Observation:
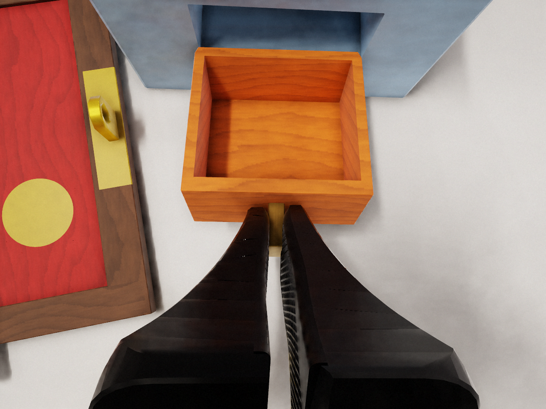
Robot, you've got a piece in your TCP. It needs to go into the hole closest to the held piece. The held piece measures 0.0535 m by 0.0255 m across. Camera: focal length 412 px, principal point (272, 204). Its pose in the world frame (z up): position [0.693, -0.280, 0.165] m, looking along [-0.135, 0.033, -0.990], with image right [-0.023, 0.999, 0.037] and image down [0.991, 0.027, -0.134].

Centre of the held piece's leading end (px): (277, 73)
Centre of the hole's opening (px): (283, 35)
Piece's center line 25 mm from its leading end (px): (276, 135)
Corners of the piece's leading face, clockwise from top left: (196, 45), (359, 50), (345, 97), (205, 93)
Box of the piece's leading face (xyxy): [196, 45, 359, 97]
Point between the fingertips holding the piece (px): (275, 232)
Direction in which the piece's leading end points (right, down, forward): [0.01, -0.93, 0.37]
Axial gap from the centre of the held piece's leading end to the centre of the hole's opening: 4.4 mm
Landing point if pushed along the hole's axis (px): (277, 61)
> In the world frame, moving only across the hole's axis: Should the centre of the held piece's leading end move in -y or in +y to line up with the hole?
+y
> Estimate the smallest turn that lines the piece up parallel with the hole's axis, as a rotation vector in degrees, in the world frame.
[0, 14, 0]
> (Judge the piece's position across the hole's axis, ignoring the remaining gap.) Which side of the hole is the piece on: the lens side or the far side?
the far side
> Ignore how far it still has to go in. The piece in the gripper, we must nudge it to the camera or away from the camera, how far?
To the camera, 17.4 mm.
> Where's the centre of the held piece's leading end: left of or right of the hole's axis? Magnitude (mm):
1.9 mm left
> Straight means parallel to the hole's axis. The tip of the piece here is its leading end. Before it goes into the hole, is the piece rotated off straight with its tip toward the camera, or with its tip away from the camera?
It's rotated with its tip away from the camera.
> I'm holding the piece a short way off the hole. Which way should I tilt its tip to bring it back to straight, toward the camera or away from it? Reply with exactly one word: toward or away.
toward
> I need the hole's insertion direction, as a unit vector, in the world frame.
[-1.00, 0.00, 0.00]
